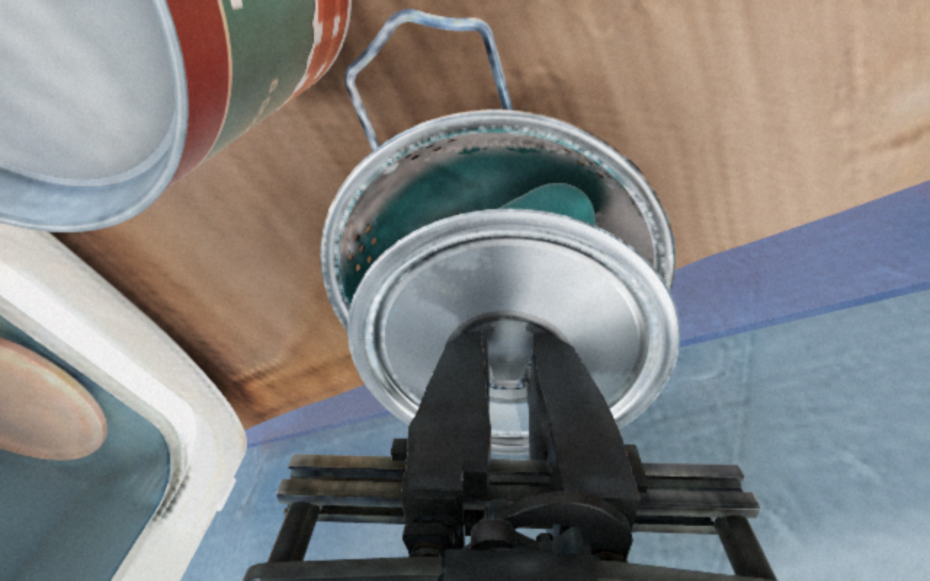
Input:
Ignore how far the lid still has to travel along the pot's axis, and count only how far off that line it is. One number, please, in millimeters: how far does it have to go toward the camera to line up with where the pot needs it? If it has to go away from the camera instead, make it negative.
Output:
+22.3 mm
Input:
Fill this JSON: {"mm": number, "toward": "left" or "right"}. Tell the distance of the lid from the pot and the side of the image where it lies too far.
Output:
{"mm": 5.2, "toward": "right"}
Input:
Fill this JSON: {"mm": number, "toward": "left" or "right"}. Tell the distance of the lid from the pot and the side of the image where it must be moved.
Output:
{"mm": 5.2, "toward": "left"}
